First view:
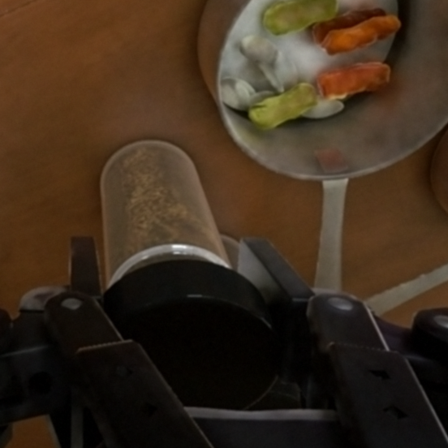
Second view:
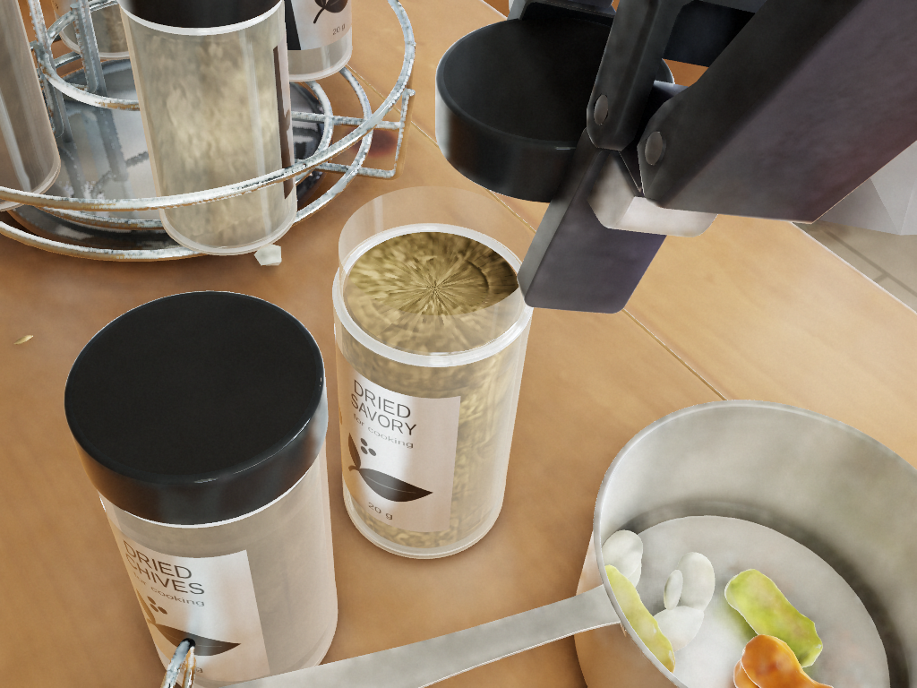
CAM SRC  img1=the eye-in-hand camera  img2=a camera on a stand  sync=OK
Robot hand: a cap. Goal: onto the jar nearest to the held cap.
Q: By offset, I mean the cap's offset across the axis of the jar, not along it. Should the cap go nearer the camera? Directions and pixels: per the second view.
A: Yes
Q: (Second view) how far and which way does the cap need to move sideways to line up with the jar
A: 20.3 mm left
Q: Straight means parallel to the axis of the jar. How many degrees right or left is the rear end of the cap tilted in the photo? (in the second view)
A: 3° left.
